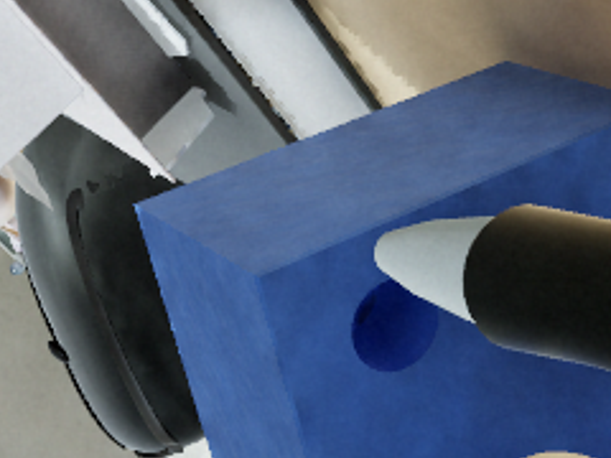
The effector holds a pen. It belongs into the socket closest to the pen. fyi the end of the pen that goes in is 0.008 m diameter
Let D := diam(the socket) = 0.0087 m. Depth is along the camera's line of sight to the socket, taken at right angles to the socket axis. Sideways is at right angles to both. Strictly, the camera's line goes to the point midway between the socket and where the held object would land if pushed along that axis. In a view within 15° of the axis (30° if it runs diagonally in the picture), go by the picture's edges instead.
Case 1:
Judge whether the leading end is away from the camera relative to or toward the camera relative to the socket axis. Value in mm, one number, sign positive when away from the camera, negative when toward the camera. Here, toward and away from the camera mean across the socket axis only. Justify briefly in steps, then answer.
Leading end at [391, 251], socket at [395, 325]
Gap along the axis ≈ 2.5 mm
Pushed straight in, it lands at [377, 245]
Its miss has a component of 53.6 px toward the camera
Scale that way ≈ 9.64 px/mm
Offset = 53.6 / 9.64 = 5.6 mm
Final answer: -5.6

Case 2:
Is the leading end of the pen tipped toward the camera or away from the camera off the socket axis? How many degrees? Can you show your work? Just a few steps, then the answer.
Leading end at [391, 251]
20 mm back along its center line: [539, 280]
If it were straight, that would be at [518, 313]
The difference has a component of 5.3 px away from the camera
At about 10.43 px/mm, that's 5.3 / 10.43 = 0.5 mm
Its rear end leans asin(0.5 / 20) = 1° that way, so its leading end points toward the camera
Final answer: Toward, 1°

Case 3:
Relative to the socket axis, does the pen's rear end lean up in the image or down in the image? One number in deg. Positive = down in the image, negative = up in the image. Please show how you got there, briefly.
Leading end at [391, 251]
20 mm back along its center line: [539, 280]
If it were straight, that would be at [518, 313]
The difference has a component of 39.4 px up in the image
At about 13.11 px/mm, that's 39.4 / 13.11 = 3.0 mm
Its rear end leans asin(3.0 / 20) = 9° that way, so its leading end points down in the image
Final answer: -9
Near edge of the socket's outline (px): [358, 306]
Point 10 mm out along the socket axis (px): [453, 357]
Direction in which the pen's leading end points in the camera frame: [-0.66, -0.07, 0.75]
